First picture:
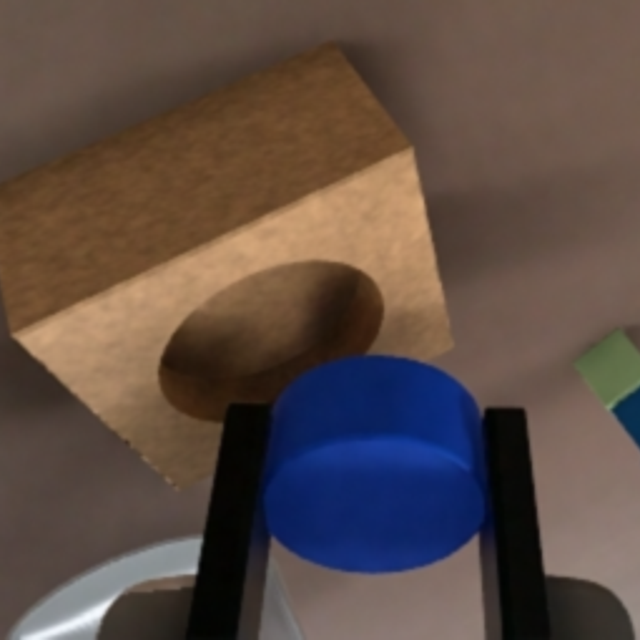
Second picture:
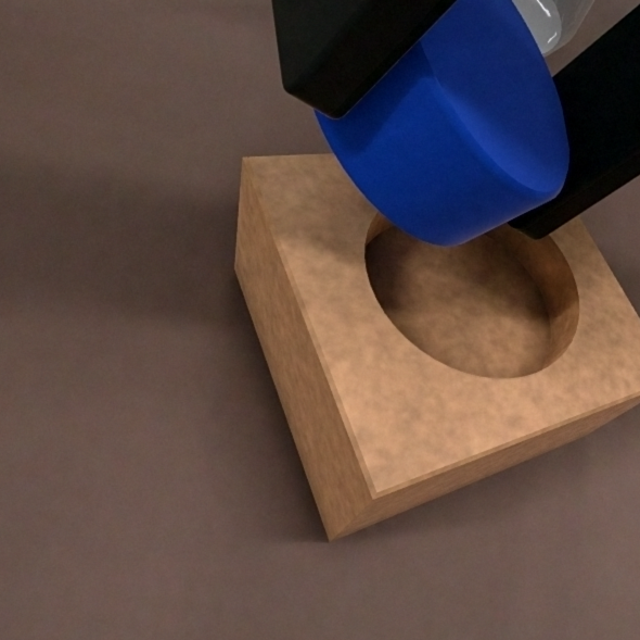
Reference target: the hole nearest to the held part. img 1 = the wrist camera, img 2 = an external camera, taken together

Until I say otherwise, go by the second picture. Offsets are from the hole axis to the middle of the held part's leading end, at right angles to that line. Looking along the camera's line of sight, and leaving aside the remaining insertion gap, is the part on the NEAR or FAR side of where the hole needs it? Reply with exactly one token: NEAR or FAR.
FAR
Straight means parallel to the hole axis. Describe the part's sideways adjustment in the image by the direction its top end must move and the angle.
Left, 27°
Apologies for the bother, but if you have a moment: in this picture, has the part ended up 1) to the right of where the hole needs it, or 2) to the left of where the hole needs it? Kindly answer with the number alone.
2
